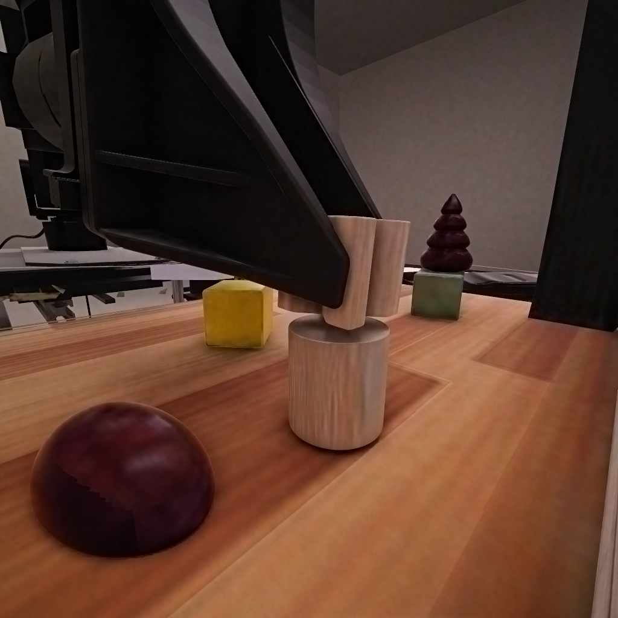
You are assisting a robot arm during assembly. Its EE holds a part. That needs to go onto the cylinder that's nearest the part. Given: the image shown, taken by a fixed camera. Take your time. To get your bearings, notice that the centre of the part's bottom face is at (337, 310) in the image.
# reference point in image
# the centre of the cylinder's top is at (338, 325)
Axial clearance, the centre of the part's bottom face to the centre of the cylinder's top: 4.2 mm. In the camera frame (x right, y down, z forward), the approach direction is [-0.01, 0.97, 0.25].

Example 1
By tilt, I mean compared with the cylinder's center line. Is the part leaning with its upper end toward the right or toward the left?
Its upper end is leaning toward the right.

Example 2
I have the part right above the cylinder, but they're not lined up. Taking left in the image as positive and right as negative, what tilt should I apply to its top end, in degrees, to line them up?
3°
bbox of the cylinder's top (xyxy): [288, 312, 390, 342]
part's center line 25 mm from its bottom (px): (346, 217)
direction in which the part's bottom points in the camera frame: [-0.07, 0.96, 0.26]
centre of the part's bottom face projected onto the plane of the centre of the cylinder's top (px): (337, 324)
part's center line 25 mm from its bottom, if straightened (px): (341, 217)
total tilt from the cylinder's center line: 3 deg
